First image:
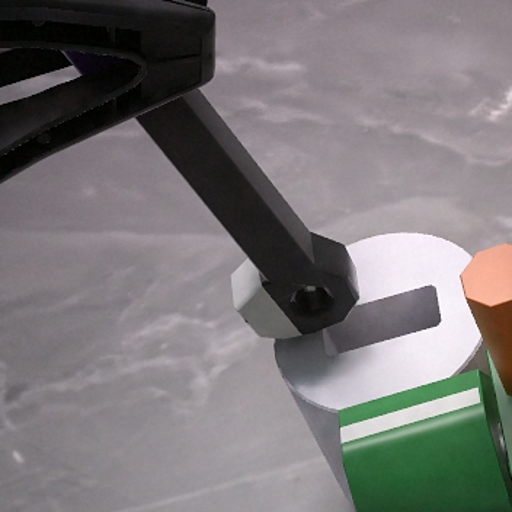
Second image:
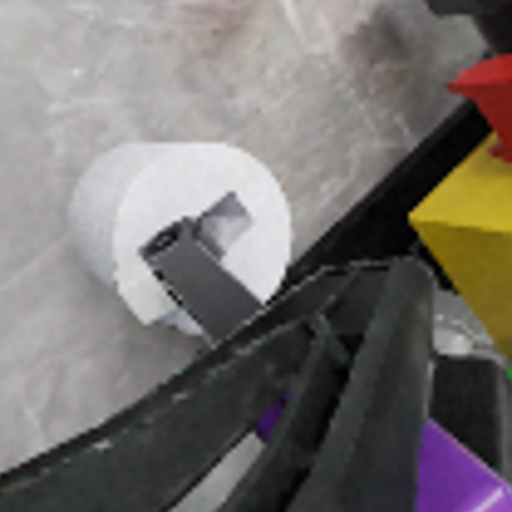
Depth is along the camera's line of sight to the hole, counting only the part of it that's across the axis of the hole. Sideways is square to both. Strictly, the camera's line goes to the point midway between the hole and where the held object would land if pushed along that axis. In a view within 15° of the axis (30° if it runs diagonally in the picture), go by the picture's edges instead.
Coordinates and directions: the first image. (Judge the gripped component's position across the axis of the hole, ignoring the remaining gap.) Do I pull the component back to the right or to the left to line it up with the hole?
right
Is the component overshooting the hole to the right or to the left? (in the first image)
left
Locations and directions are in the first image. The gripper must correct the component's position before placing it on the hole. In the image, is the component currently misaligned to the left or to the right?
To the left
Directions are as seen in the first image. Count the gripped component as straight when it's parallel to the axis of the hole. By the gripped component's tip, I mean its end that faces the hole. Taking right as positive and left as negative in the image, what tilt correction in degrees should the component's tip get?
-9°
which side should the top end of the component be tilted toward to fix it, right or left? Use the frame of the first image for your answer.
right
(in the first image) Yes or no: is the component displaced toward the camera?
No
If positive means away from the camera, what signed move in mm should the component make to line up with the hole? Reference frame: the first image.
-7.1 mm
